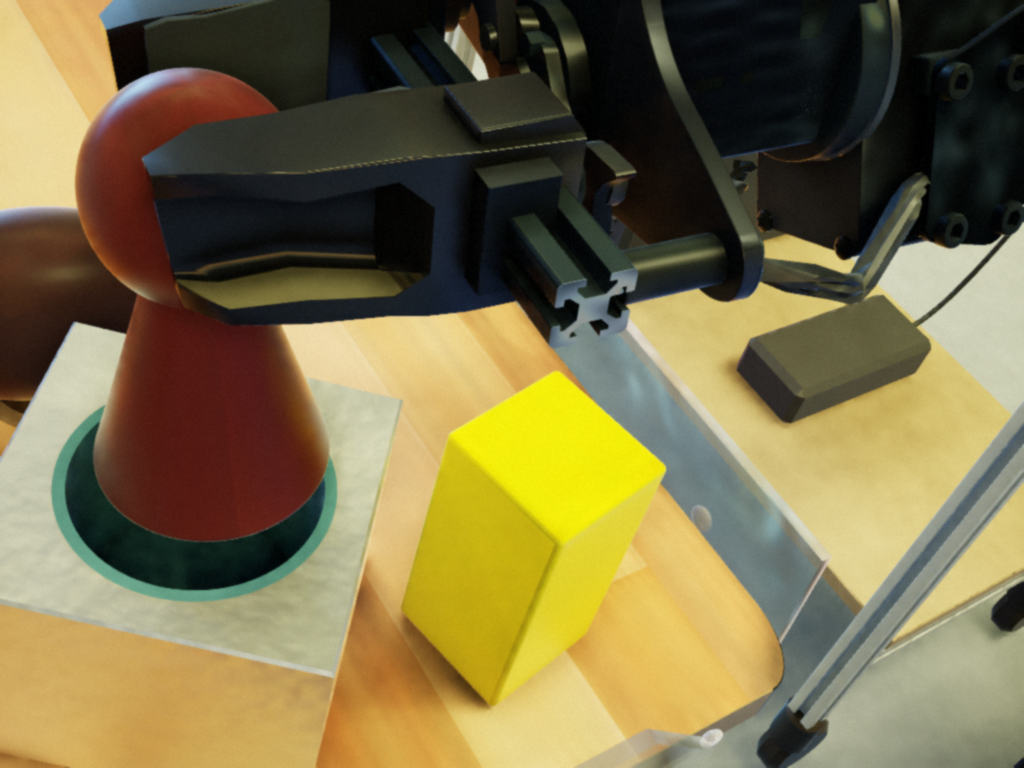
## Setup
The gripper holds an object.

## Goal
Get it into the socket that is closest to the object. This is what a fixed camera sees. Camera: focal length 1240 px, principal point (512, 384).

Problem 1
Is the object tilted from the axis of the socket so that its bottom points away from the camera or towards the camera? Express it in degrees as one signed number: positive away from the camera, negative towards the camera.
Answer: -1
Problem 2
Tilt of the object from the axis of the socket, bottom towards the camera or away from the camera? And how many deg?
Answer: towards, 1°
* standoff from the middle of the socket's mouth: 5.2 mm
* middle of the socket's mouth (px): (198, 483)
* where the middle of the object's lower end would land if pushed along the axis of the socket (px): (212, 469)
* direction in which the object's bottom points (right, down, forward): [-0.13, 0.68, 0.72]
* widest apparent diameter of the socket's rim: 260 px
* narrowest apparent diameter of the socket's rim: 201 px
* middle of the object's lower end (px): (214, 450)
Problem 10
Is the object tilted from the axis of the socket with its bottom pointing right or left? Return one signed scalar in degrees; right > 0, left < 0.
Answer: 5
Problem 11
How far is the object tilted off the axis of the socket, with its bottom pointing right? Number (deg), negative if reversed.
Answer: 5
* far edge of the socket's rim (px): (205, 389)
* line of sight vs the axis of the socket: 37°
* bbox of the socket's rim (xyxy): [65, 388, 324, 590]
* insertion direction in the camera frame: [-0.22, 0.67, 0.71]
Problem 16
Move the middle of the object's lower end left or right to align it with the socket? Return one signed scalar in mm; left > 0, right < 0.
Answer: 2.2
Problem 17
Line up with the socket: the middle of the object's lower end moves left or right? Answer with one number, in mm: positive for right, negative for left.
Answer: -2.2
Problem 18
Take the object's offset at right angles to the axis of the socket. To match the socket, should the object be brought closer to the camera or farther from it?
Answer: Closer
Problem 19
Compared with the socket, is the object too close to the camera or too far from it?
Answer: Too far
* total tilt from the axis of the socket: 5°
